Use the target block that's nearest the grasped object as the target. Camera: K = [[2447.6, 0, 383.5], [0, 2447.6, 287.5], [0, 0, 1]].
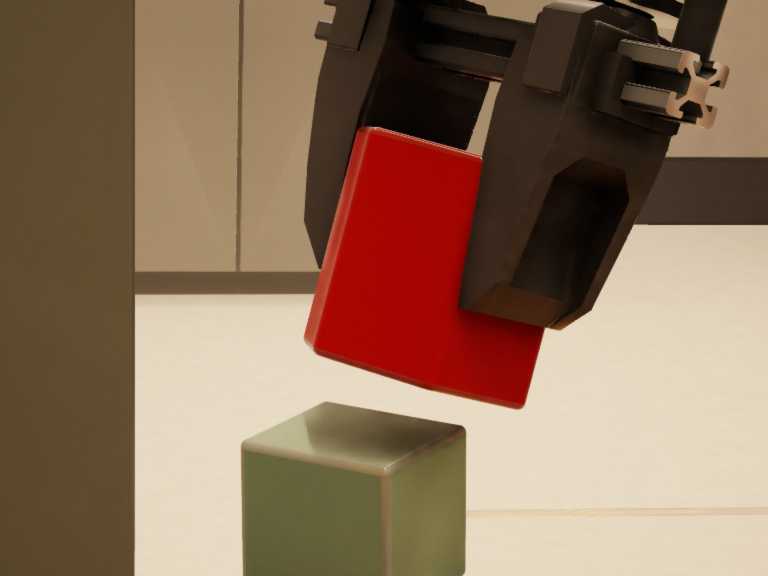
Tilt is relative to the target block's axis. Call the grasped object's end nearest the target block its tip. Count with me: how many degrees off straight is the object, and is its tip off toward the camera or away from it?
12 degrees, toward the camera.
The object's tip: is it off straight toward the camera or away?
Toward, by 12°.
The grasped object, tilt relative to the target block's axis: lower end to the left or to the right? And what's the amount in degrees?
Left, 14 degrees
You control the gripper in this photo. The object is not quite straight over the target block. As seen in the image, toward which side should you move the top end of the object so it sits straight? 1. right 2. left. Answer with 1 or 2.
2
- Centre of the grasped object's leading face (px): (409, 376)
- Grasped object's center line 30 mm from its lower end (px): (457, 208)
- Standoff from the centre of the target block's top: 10.3 mm
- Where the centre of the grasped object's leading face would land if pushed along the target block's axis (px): (407, 433)
